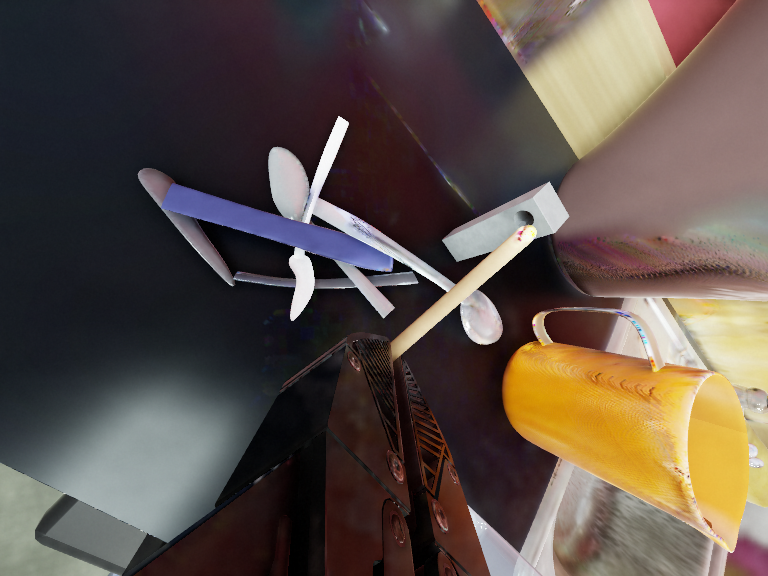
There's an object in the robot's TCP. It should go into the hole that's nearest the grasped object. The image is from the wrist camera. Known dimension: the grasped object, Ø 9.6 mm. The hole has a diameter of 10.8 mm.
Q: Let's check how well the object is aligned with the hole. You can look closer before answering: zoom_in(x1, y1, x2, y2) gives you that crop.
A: zoom_in(460, 170, 580, 290)
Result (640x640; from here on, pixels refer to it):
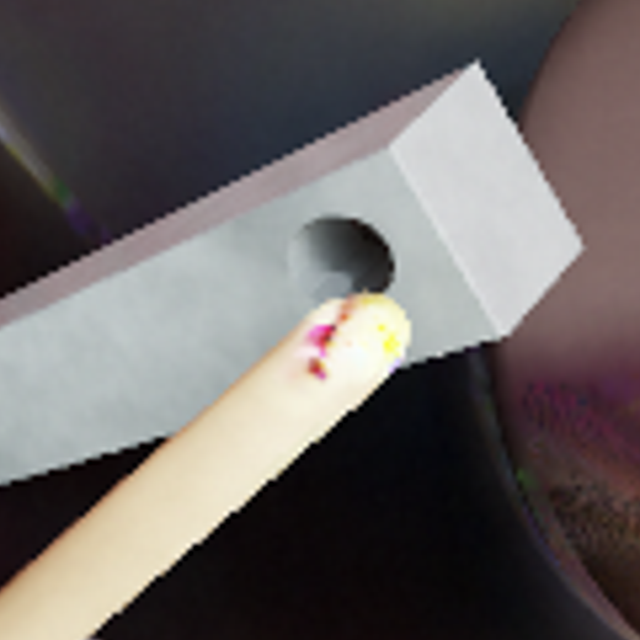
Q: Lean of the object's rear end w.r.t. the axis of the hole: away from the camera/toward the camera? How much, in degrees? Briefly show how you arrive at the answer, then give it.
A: If it were straight, the object would be seen about 39° from end-on
It's seen about 50° from end-on
Its rear end leans 50 - 39 = 11° away from the camera, so its leading end points toward the camera
=> away, 11°
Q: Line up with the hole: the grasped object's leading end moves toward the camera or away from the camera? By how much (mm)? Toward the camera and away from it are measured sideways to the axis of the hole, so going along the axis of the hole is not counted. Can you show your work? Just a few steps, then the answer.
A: Leading end at (385, 312), hole at (339, 263)
Gap along the axis ≈ 3.7 mm
Pushed straight in, it lands at (404, 293)
Its miss has a component of 13.3 px toward the camera
Scale that way ≈ 9.0 px/mm
Offset = 13.3 / 9.0 = 1.5 mm
=> away, 1.5 mm
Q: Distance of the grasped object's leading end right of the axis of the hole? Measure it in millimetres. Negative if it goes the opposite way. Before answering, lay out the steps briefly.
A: Leading end at (385, 312), hole at (339, 263)
Gap along the axis ≈ 3.7 mm
Pushed straight in, it lands at (404, 293)
Its miss has a component of 68.2 px right
Scale that way ≈ 10.24 px/mm
Offset = 68.2 / 10.24 = 6.7 mm
=> 6.7
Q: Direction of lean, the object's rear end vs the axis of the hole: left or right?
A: left
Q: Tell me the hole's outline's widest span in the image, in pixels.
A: 109 px
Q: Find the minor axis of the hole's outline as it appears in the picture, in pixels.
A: 91 px
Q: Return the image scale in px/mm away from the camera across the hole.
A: 8.8
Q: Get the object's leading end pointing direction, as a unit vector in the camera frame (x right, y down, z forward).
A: [0.76, -0.63, 0.14]
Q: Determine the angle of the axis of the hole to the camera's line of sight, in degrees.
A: 39°
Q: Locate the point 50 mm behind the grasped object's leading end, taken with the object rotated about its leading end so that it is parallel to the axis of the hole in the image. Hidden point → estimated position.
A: (95, 621)
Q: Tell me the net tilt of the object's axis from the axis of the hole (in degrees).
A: 12°
